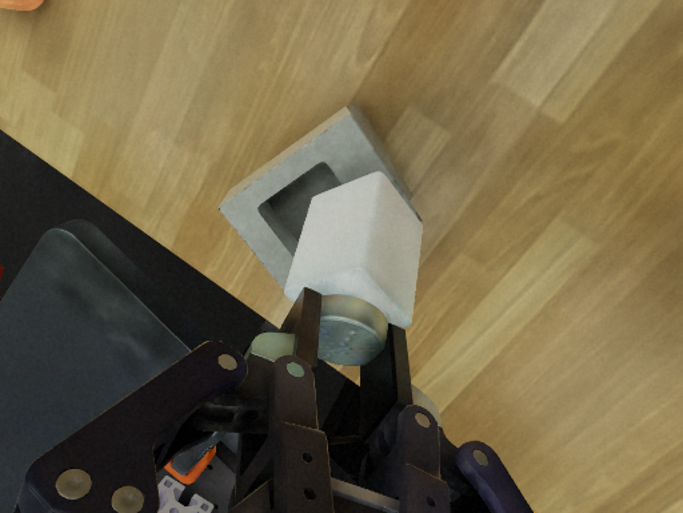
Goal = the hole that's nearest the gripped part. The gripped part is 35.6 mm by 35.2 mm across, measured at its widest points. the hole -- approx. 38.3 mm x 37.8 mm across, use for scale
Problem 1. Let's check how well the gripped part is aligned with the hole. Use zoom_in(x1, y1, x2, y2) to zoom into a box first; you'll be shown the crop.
zoom_in(230, 80, 580, 430)
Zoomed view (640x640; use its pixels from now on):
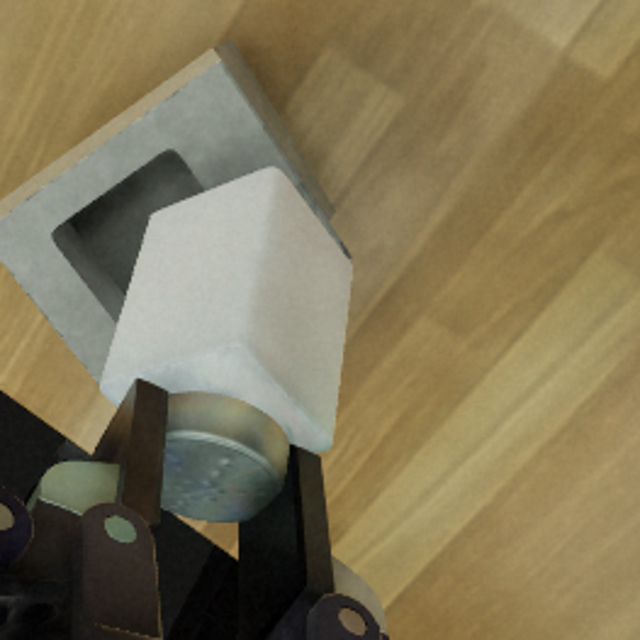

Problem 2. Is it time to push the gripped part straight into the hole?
Not yet. Tilt the gripped part's rear end 12 degrees right and 31 degrees up in the image, pivoting on its leading end. Roll it 2 degrees counterclockwise, as seen from its rear end. Move the gripped part 22.5 mm left and 7.6 mm down in the image. Then guide it straight in.

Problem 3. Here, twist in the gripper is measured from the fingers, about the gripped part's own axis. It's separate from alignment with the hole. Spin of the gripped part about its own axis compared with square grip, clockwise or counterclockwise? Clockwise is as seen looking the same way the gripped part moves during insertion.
clockwise

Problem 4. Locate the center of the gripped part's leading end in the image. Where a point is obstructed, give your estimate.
(252, 239)

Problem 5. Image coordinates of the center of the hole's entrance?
(155, 252)

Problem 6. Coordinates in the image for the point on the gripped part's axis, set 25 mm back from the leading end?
(235, 321)

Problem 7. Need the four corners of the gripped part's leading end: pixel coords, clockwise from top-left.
(146, 211), (277, 158), (357, 266), (231, 307)

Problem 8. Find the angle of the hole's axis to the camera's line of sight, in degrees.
15

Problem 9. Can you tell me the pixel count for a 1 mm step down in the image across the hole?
3.9

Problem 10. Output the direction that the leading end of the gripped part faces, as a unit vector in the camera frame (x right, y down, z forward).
[0.18, -0.75, 0.63]

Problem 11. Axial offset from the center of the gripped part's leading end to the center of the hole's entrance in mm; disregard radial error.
Hard to tell when looking along the axis: roughly 0 to 26 mm. A side view would settle it.

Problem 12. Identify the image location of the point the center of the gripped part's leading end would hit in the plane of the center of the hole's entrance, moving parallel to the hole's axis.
(246, 221)

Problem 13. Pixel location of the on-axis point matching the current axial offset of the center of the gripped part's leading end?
(154, 272)
